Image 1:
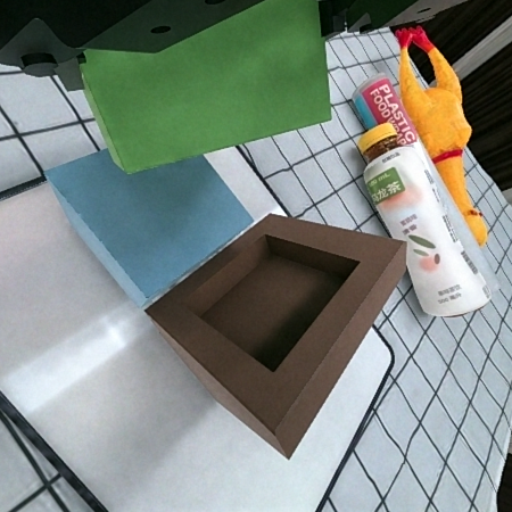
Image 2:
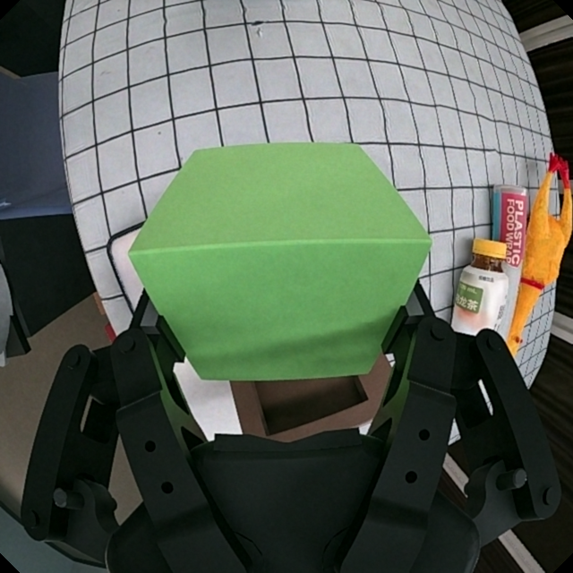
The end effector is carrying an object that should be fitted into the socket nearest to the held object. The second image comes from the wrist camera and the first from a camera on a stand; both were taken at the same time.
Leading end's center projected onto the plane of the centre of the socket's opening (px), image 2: (296, 368)
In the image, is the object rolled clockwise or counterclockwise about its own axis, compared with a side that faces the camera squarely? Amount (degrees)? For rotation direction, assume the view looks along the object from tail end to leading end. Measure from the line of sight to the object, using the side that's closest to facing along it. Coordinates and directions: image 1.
Counterclockwise, 19 degrees
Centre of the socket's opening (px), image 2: (301, 372)
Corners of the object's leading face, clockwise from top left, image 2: (219, 266), (341, 261), (369, 374), (201, 381)
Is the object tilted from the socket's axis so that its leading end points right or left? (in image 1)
Left
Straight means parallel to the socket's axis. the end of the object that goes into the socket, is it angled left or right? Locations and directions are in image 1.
left
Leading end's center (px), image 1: (209, 145)
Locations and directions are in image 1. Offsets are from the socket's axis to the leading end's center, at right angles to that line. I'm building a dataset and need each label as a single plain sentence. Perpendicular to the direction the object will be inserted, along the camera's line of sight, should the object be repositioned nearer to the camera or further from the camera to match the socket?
It should be repositioned nearer to the camera.
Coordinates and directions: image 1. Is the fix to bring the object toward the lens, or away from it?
Toward the lens, 2.3 mm.
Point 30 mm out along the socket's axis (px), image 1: (252, 240)
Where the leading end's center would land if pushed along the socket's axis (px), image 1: (259, 282)
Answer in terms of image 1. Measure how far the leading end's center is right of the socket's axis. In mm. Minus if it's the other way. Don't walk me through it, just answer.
-4.1
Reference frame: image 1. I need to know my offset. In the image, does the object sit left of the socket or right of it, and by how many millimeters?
Left of it, 4.1 mm
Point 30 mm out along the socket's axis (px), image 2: (297, 357)
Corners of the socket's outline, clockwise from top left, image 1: (179, 303), (264, 233), (361, 261), (273, 373)
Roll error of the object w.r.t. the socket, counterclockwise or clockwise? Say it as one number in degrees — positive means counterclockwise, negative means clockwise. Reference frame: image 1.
-15
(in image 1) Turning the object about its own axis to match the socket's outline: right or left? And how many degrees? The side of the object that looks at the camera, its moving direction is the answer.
Right, 15 degrees
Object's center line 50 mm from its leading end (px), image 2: (278, 226)
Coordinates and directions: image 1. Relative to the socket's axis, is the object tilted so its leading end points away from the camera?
No
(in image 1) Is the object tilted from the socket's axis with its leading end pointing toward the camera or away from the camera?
Toward
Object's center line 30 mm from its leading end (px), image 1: (185, 61)
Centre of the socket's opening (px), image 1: (267, 282)
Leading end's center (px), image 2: (282, 312)
